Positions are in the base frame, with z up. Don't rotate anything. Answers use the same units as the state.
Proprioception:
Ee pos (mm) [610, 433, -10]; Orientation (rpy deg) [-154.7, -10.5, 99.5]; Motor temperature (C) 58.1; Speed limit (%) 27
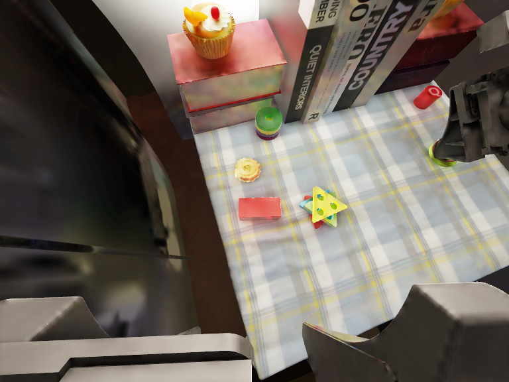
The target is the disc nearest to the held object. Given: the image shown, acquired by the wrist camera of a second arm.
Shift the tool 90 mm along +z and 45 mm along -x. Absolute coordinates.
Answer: [565, 433, 80]
